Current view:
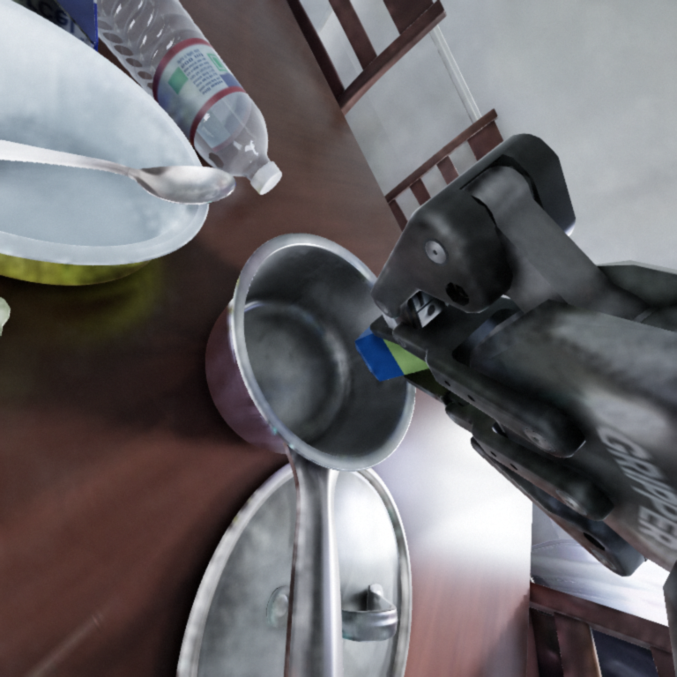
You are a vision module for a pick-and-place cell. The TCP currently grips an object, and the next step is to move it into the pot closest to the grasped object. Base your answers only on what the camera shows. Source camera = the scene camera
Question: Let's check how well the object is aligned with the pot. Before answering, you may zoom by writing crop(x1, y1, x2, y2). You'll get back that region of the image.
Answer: crop(160, 180, 540, 560)
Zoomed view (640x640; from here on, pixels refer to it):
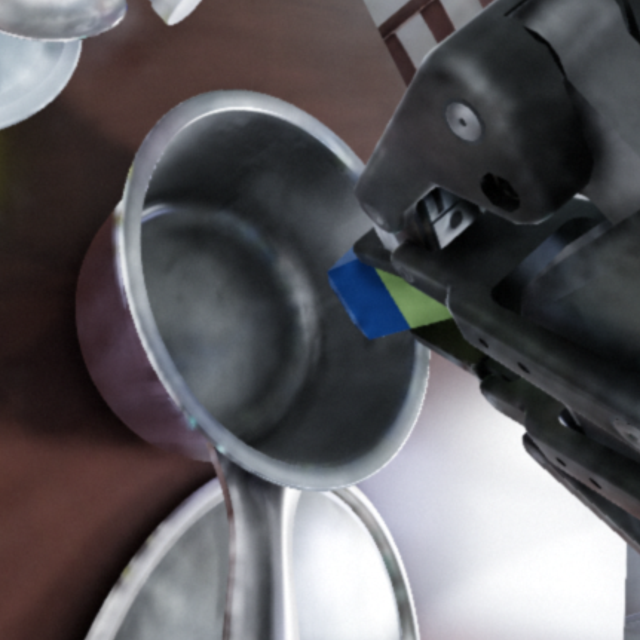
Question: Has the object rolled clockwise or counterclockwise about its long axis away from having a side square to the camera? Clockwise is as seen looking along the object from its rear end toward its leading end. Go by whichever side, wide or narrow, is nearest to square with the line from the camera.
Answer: counterclockwise
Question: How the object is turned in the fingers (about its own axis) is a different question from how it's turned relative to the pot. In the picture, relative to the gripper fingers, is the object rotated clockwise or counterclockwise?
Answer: It's rotated clockwise.
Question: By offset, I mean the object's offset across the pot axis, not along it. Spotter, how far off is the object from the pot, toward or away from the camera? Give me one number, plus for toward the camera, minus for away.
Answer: -17.8 mm
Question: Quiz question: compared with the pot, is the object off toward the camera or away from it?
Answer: Away from it
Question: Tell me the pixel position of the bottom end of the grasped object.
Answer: [355, 289]
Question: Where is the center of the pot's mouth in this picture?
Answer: [313, 270]
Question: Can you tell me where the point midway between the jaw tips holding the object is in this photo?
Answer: [404, 275]
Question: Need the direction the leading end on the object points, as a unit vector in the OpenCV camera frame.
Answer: [-0.69, 0.32, 0.65]
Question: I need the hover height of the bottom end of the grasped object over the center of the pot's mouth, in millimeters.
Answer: 2.3
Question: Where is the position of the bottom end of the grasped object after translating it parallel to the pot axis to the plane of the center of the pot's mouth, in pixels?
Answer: [351, 291]
